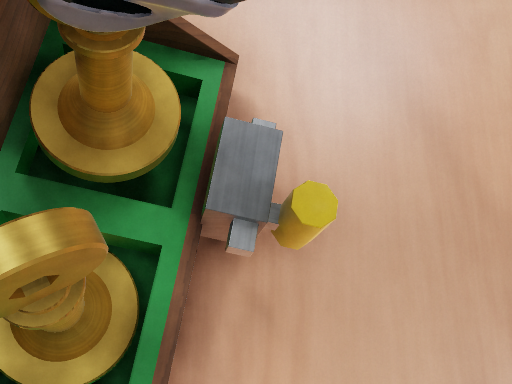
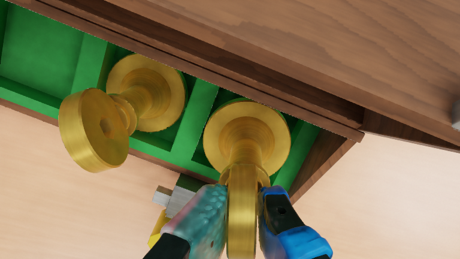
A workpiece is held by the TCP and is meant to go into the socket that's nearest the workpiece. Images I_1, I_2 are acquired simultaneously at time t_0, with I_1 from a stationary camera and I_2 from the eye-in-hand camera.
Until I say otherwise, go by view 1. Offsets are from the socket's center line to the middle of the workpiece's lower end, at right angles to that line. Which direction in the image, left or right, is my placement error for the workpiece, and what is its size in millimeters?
Left, 1.8 mm

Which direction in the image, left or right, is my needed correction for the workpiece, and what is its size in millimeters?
Right, 1.8 mm
